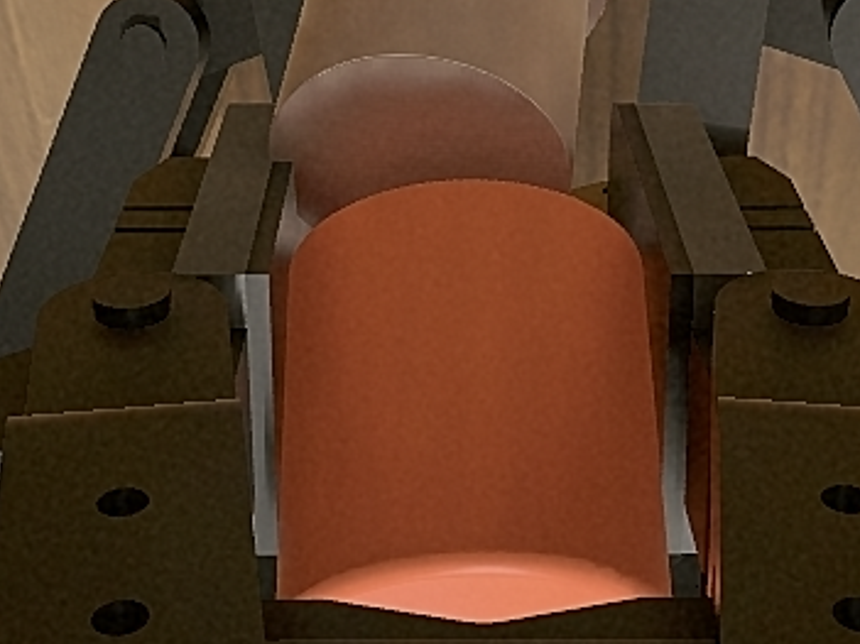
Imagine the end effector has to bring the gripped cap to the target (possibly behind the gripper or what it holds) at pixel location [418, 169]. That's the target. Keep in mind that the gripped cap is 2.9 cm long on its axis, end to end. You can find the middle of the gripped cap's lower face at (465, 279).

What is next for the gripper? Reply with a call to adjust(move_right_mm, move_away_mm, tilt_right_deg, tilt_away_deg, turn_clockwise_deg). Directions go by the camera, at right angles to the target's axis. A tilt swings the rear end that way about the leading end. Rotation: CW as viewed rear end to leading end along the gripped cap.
adjust(-4.9, -4.4, -8, -8, 0)
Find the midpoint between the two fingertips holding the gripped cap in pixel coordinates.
(460, 236)
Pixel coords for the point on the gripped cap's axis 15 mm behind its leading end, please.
(470, 460)
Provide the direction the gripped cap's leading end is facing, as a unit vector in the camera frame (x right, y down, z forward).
[-0.01, -0.77, 0.63]
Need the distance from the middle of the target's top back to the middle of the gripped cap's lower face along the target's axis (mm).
6.5 mm
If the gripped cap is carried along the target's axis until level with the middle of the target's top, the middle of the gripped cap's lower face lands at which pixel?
(474, 217)
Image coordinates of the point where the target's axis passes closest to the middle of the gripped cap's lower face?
(407, 231)
